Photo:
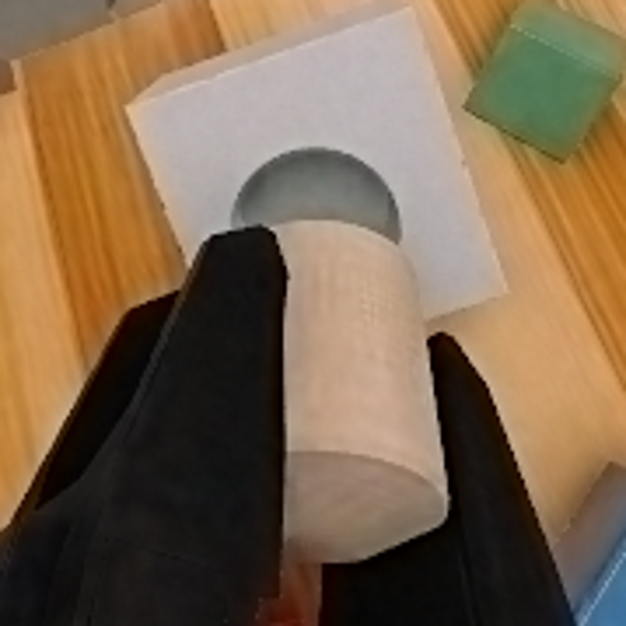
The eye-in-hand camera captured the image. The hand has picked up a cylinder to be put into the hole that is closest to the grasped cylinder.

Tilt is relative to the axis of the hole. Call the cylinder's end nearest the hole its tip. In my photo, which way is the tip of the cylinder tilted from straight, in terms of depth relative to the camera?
Toward the camera
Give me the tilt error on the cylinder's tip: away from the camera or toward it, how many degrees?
Toward the camera, 27.7°
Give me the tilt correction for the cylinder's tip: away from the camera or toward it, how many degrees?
Away from the camera, 27.7°
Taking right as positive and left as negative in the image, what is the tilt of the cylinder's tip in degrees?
1.9°
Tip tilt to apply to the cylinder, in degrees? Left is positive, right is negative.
+1.9°
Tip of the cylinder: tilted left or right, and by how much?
Right by 1.9°
